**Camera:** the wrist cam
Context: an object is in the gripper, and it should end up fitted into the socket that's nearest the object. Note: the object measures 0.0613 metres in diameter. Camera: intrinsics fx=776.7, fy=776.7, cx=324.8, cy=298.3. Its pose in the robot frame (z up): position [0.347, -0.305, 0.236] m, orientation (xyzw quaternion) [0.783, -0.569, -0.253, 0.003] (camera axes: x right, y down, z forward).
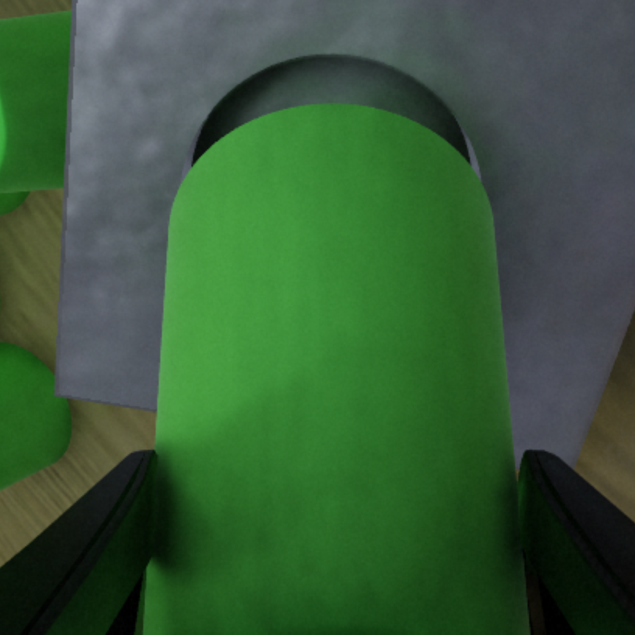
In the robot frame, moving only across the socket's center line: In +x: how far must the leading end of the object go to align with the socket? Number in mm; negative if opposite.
0.9
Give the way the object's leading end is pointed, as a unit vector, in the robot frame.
[0.28, 0.45, -0.85]
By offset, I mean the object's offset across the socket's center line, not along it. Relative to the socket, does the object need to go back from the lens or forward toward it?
Forward toward the lens, 0.9 mm.
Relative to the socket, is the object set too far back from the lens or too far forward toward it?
Too far back from the lens, 0.9 mm.
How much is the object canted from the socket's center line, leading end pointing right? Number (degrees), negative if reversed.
-0.8
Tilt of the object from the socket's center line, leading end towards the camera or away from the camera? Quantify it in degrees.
17.0 degrees towards
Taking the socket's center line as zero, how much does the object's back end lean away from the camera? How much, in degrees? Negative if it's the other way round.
17.0
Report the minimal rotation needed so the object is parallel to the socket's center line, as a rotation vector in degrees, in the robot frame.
[-4, 15, 6]
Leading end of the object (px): [331, 250]
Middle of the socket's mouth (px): [330, 211]
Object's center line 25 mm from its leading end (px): [332, 342]
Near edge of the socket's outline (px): [332, 53]
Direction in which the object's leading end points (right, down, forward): [0.00, -0.66, 0.75]
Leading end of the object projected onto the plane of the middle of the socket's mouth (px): [331, 215]
